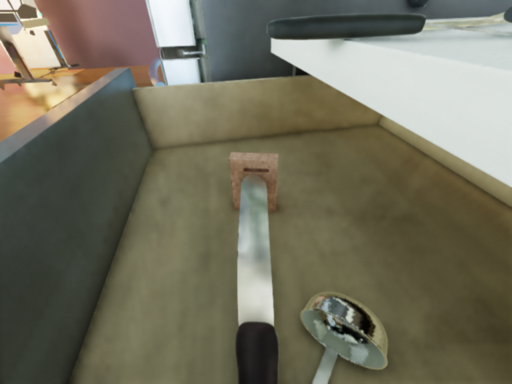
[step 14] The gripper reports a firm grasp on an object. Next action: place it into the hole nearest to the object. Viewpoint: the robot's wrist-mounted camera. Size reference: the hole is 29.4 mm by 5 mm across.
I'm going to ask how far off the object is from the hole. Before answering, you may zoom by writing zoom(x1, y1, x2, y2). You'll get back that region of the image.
zoom(200, 160, 300, 260)
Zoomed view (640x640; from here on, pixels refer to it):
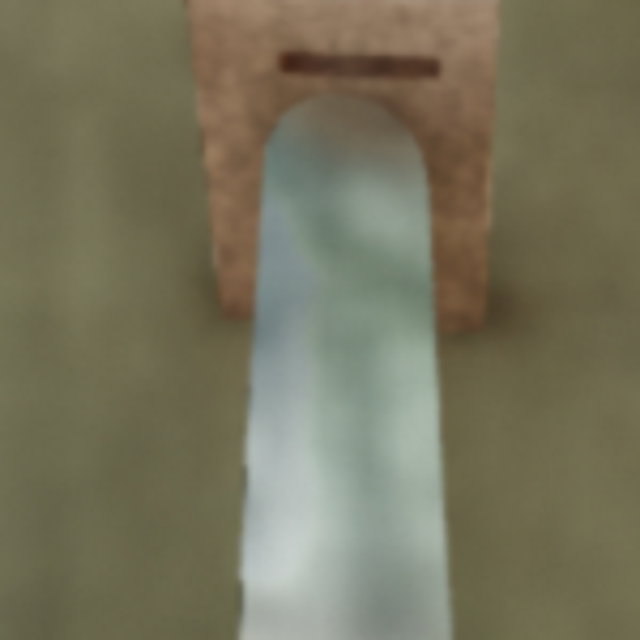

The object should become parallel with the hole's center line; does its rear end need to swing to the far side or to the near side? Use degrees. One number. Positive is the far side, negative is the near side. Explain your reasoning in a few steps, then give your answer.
If it were straight, the object would be seen about 35° from end-on
It's seen about 42° from end-on
Its rear end leans 42 - 35 = 7° to the far side, so its leading end points to the near side
Final answer: -7

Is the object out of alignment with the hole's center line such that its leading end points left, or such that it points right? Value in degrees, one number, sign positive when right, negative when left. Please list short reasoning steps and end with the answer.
Leading end at x=346, y=97
50 mm back along its center line: x=346, y=314
If it were straight, that would be at x=309, y=284
The difference has a component of 41.7 px right
At about 6.51 px/mm, that's 41.7 / 6.51 = 6.4 mm
Its rear end leans asin(6.4 / 50) = 7° that way, so its leading end points left
Final answer: -7

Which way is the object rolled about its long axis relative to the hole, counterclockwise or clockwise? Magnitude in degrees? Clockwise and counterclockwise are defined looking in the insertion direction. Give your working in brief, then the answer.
Across its leading end, its midline runs from x=313, y=92 to x=378, y=101
Matched to the hole, that would run from x=313, y=98 to x=379, y=96
So it's rolled about 13° clockwise
Final answer: clockwise, 13°

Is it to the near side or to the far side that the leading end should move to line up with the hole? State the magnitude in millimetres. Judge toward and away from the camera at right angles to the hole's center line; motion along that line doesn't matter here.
near side, 4.9 mm

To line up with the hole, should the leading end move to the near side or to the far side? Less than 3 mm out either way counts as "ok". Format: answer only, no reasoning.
near side

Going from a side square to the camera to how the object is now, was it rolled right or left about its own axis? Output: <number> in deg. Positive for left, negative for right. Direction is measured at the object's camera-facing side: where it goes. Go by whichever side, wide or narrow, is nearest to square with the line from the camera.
-11
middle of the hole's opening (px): x=359, y=66
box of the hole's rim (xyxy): [278, 51, 441, 79]
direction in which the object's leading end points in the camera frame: [-0.01, -0.73, 0.69]
